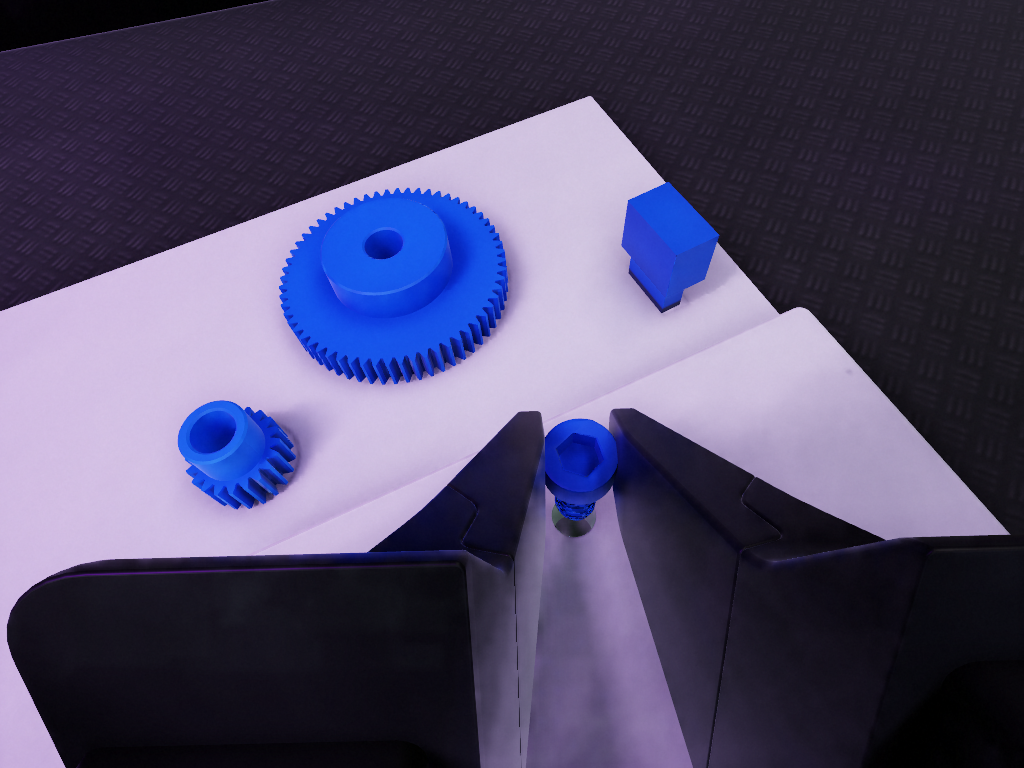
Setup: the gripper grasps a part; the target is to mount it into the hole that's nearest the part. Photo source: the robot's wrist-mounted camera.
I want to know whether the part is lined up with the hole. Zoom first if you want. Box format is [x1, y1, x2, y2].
[500, 390, 650, 540]
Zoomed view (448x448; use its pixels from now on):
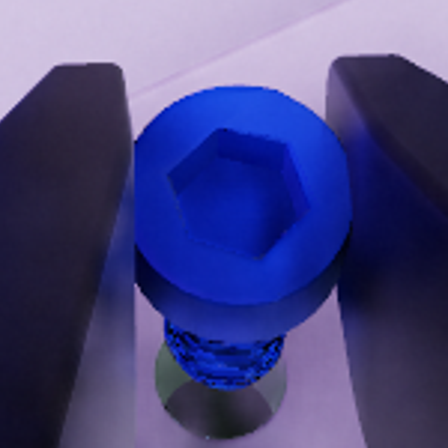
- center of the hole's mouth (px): (220, 373)
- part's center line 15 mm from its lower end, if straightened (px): (229, 247)

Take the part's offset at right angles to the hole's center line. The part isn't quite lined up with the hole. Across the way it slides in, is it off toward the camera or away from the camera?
away

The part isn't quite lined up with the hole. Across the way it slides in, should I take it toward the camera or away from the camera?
toward
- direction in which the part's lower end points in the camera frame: [0.07, 0.43, 0.90]
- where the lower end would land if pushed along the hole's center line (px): (223, 347)
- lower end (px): (224, 329)

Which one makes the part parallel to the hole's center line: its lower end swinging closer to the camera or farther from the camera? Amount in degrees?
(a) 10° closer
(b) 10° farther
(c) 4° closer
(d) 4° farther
c

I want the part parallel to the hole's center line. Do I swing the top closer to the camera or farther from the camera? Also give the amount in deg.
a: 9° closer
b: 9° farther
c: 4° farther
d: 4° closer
c
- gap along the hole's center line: 3.8 mm
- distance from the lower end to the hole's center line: 1.9 mm
